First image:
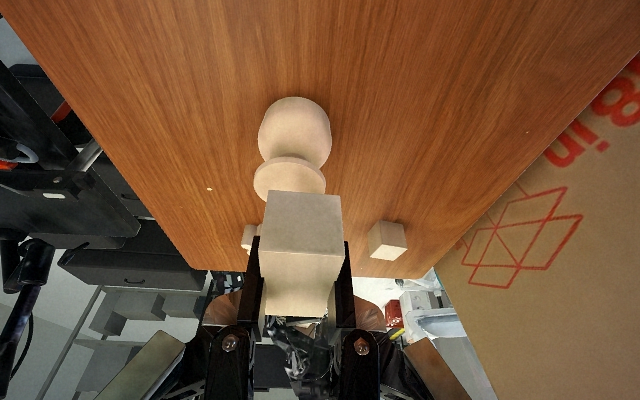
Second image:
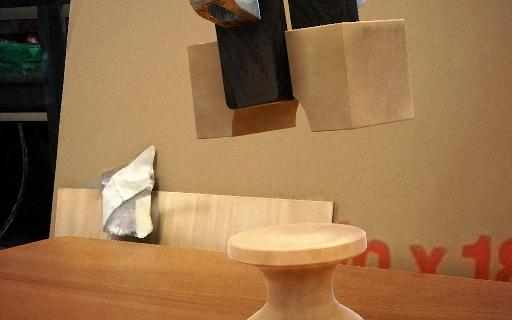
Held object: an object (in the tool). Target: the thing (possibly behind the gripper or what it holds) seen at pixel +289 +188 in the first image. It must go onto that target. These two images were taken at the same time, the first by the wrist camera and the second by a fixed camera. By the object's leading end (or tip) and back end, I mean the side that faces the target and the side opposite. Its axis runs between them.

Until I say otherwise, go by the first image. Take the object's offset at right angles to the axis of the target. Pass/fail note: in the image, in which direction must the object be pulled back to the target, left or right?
Left
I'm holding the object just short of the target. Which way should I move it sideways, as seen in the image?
Left.
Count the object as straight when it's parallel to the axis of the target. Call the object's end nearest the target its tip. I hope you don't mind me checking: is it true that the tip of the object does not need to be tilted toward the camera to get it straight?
No
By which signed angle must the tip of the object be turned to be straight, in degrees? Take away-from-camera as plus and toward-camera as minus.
-3.7°
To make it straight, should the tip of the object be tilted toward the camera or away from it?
The tip should be tilted 3.7° toward the camera.
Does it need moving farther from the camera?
Yes.
